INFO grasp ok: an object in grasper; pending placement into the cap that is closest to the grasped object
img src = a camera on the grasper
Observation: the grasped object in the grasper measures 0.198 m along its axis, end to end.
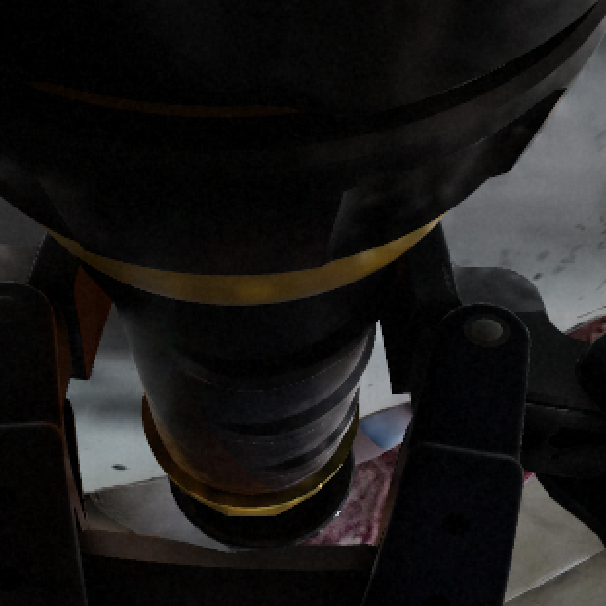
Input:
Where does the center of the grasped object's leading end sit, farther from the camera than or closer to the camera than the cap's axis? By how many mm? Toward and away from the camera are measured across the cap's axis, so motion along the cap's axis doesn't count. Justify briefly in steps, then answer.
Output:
Leading end at (251, 435), cap at (261, 462)
Gap along the axis ≈ 19.0 mm
Pushed straight in, it lands at (251, 456)
Its miss has a component of 6.1 px farther from the camera
Scale that way ≈ 3.19 px/mm
Offset = 6.1 / 3.19 = 1.9 mm
Final answer: farther, 1.9 mm
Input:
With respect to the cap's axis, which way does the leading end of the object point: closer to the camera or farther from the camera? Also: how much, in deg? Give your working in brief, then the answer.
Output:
If it were straight, the object would be seen about 19° from end-on
It's seen about 16° from end-on
Its rear end leans 19 - 16 = 3° closer to the camera, so its leading end points farther from the camera
Final answer: farther, 3°
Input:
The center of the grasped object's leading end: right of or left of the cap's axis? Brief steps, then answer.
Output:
Leading end at (251, 435), cap at (261, 462)
Gap along the axis ≈ 19.0 mm
Pushed straight in, it lands at (251, 456)
Its miss has a component of 9.1 px left
Scale that way ≈ 3.61 px/mm
Offset = 9.1 / 3.61 = 2.5 mm
Final answer: left
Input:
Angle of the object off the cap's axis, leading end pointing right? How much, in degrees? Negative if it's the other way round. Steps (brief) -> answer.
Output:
Leading end at (251, 435)
50 mm back along its center line: (248, 371)
If it were straight, that would be at (249, 360)
The difference has a component of 0.7 px left
At about 4.89 px/mm, that's 0.7 / 4.89 = 0.1 mm
Its rear end leans asin(0.1 / 50) = 0° that way
Final answer: 0
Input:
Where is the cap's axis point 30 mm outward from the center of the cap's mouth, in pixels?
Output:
(261, 428)
